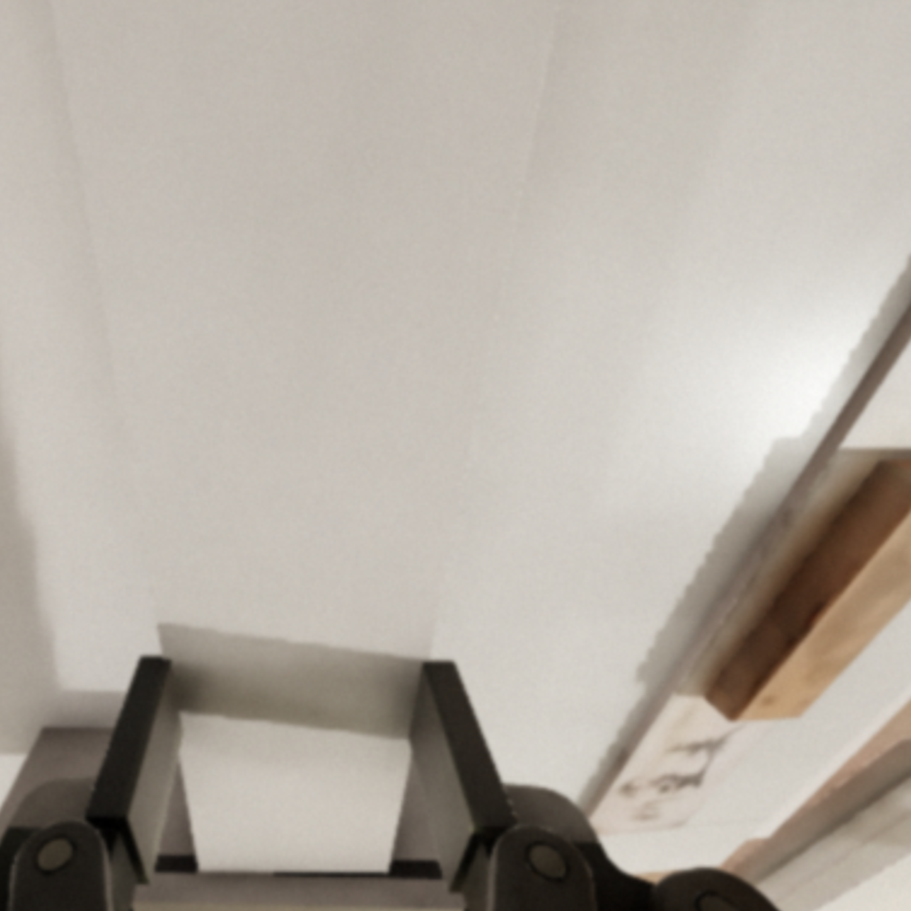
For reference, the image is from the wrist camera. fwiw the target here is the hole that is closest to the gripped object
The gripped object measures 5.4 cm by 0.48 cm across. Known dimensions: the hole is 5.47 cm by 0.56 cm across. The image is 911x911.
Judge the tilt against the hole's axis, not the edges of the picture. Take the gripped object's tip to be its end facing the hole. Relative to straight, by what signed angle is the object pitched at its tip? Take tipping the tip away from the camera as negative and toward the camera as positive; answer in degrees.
+3.6°
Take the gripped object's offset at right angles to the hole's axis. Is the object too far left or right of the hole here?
left
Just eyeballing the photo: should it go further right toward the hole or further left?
It should go further right.
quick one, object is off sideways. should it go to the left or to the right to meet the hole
to the right
